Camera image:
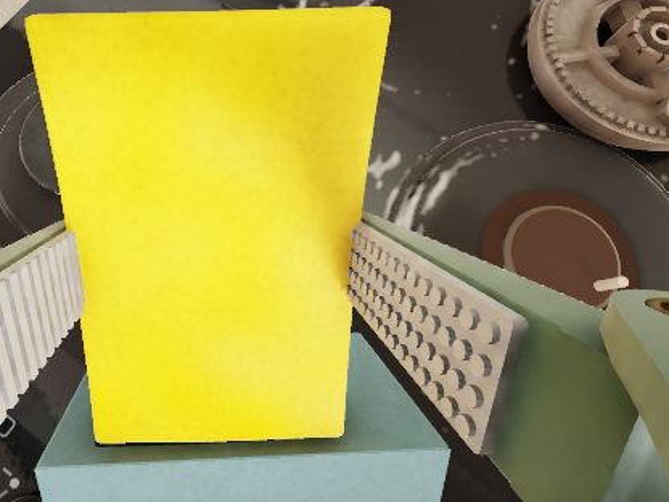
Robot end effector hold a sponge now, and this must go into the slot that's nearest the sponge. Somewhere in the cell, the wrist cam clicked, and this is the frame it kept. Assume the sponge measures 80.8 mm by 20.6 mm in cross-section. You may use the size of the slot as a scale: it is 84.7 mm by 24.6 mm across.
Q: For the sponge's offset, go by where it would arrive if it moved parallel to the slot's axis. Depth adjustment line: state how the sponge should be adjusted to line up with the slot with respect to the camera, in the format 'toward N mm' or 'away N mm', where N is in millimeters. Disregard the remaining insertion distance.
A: away 5.4 mm

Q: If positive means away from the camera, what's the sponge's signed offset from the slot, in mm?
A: -5.4 mm

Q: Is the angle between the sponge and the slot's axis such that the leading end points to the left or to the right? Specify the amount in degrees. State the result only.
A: 1° left

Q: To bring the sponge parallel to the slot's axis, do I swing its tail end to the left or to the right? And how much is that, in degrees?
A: 1° left
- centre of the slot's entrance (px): (219, 417)
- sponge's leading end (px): (219, 422)
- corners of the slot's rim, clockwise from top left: (109, 401), (326, 391), (348, 437), (91, 449)
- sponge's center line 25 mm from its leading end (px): (217, 358)
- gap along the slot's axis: 0.0027 m
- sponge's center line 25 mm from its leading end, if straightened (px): (216, 358)
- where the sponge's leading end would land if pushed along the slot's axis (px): (219, 428)
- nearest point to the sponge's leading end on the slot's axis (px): (218, 411)
